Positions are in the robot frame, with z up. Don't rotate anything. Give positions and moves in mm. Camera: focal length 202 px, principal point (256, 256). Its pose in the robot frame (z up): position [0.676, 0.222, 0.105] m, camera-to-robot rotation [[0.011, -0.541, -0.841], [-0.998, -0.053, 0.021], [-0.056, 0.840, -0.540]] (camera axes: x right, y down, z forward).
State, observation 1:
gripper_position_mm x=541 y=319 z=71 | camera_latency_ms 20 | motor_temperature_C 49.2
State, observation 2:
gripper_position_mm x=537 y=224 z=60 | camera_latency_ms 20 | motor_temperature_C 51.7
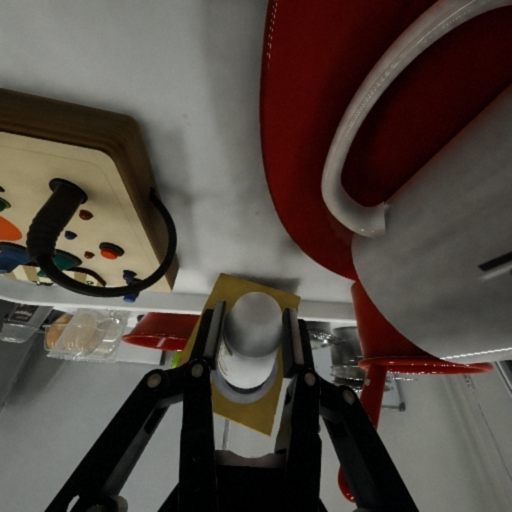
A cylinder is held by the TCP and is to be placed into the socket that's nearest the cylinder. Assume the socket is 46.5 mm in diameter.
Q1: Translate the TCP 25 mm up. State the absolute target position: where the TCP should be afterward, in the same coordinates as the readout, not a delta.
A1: x=537 y=224 z=85
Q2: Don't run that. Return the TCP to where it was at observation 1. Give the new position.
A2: x=541 y=319 z=71
